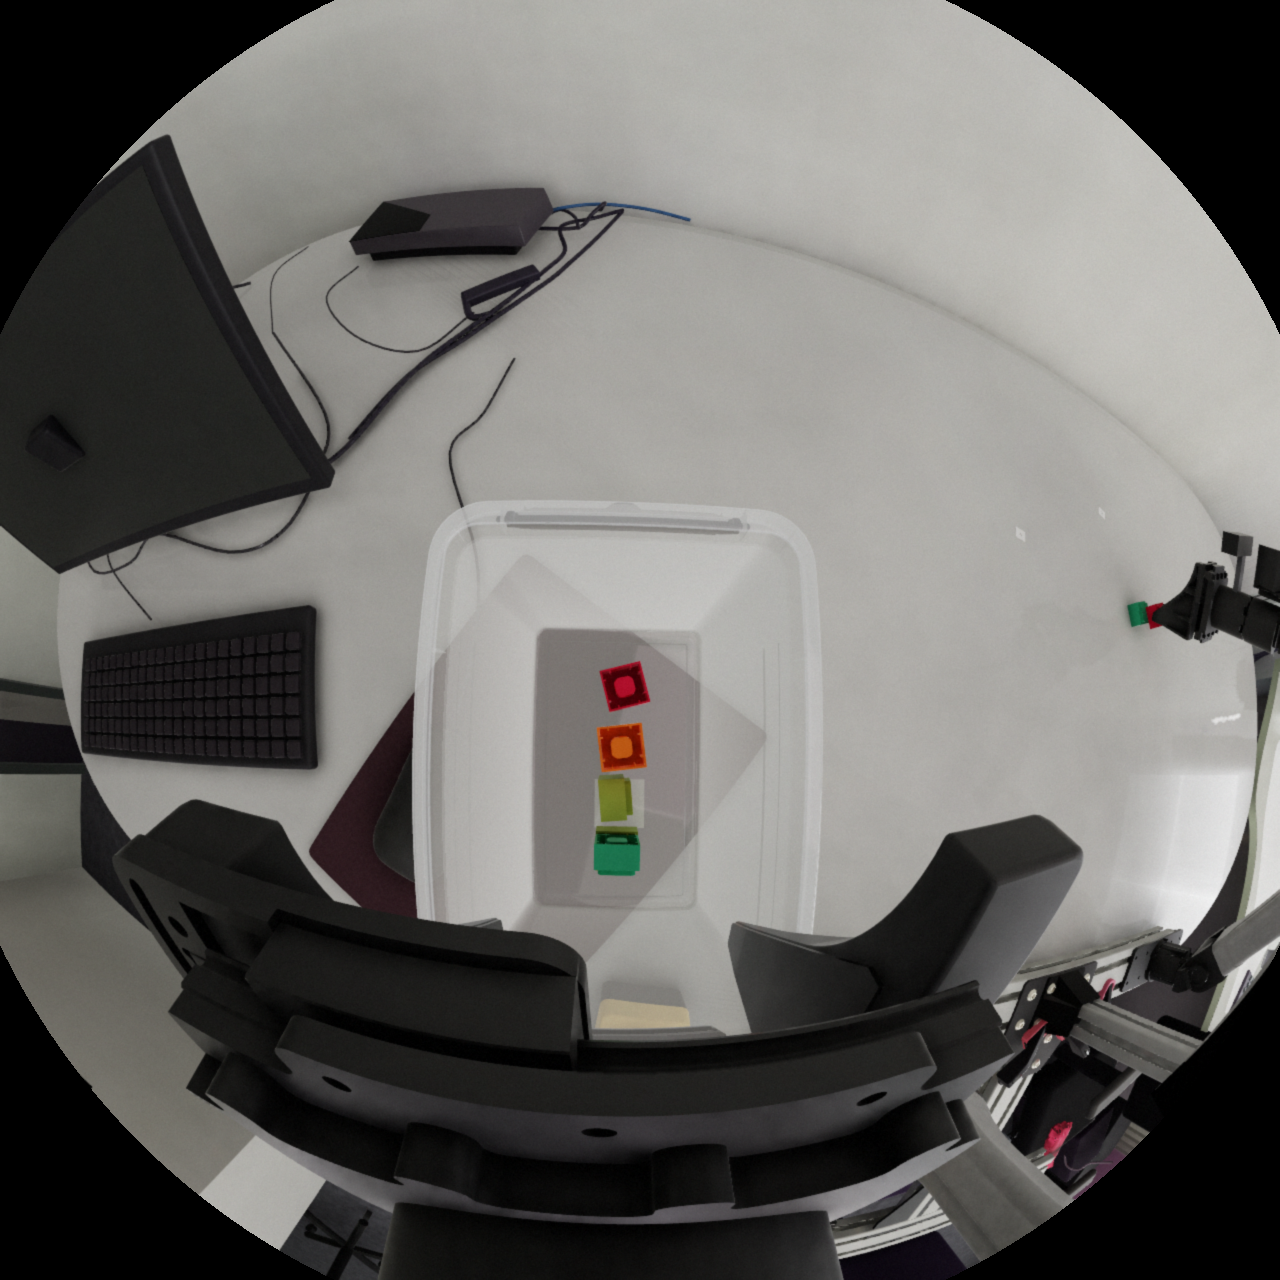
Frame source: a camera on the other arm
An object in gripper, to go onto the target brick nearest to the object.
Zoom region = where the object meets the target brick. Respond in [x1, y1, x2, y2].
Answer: [1090, 560, 1190, 660]
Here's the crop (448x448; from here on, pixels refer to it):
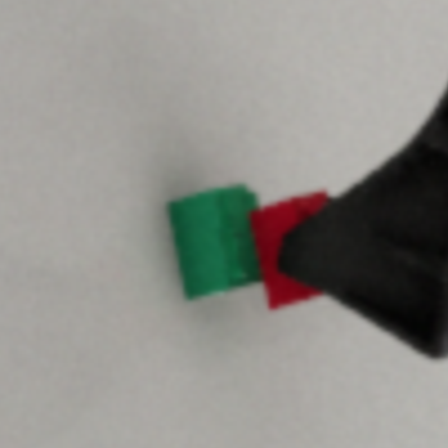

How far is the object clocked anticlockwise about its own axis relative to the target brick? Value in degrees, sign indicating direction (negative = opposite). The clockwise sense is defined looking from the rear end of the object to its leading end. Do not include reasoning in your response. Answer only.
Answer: +1.0

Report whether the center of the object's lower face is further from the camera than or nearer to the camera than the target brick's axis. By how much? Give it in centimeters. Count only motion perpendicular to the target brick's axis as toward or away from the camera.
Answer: Can't tell exactly from this view: somewhere between 0.8 cm further and 2.4 cm further. A closer look or another angle would help.

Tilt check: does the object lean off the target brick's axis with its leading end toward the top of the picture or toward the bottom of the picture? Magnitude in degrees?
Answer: Down, 1.2°

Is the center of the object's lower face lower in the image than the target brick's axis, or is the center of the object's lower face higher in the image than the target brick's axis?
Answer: Lower

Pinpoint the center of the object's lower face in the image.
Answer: [277, 256]

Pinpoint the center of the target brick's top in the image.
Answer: [249, 232]

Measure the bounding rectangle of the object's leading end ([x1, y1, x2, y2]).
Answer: [247, 203, 304, 310]

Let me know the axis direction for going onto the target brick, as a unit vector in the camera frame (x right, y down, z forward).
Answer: [-0.05, 0.17, 0.98]

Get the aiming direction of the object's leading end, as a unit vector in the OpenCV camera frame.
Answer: [-0.04, 0.19, 0.98]

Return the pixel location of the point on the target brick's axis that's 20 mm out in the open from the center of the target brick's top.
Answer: [296, 219]

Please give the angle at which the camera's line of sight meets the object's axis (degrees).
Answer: 63.5°

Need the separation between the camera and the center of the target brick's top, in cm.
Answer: 82.9 cm

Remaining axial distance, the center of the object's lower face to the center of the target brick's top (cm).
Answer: 0.2 cm

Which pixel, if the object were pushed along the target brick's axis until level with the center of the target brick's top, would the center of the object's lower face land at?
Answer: [273, 257]
